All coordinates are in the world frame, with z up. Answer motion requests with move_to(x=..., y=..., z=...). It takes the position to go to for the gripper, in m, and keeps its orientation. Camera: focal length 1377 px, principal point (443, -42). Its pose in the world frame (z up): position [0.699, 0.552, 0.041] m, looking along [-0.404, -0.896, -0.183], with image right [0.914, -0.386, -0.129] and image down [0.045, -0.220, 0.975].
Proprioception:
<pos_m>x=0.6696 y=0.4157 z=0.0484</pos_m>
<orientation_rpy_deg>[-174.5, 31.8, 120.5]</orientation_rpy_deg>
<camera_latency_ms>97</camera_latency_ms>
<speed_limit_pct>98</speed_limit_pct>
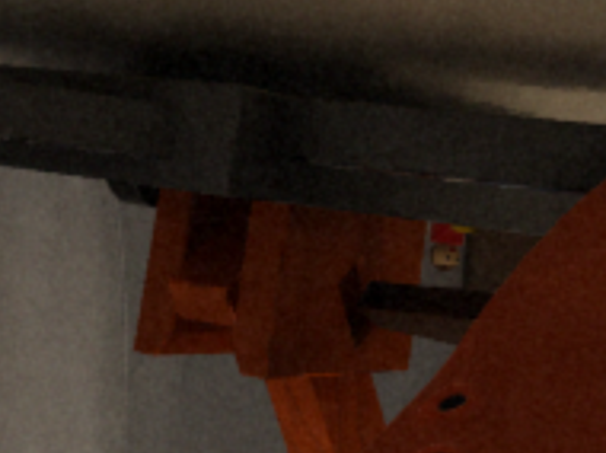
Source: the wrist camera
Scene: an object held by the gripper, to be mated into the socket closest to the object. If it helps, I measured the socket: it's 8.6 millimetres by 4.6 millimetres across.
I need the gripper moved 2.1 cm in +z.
move_to(x=0.6696, y=0.4157, z=0.0694)

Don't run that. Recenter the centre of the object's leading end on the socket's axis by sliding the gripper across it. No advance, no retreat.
move_to(x=0.6696, y=0.4159, z=0.0486)
